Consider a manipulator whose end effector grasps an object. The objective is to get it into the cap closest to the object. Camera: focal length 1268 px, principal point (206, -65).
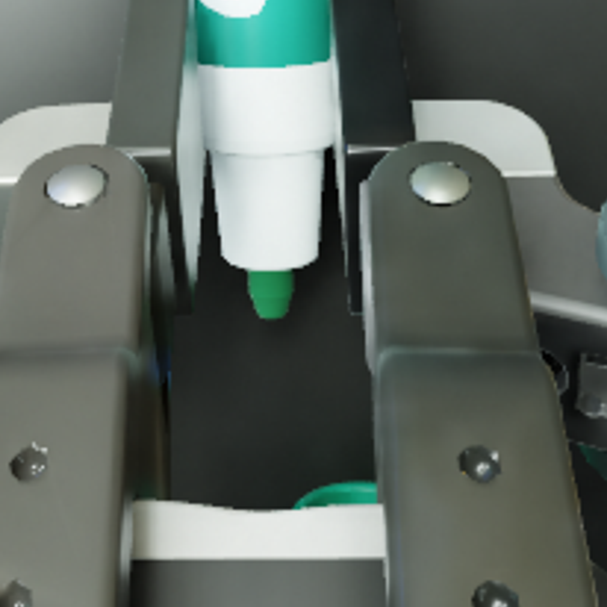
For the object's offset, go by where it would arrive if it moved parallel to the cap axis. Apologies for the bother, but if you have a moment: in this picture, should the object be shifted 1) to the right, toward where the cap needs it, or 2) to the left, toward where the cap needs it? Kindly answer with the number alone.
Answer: 1
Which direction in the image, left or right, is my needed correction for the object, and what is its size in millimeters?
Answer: Right, 9.1 mm
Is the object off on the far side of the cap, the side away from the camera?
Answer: No
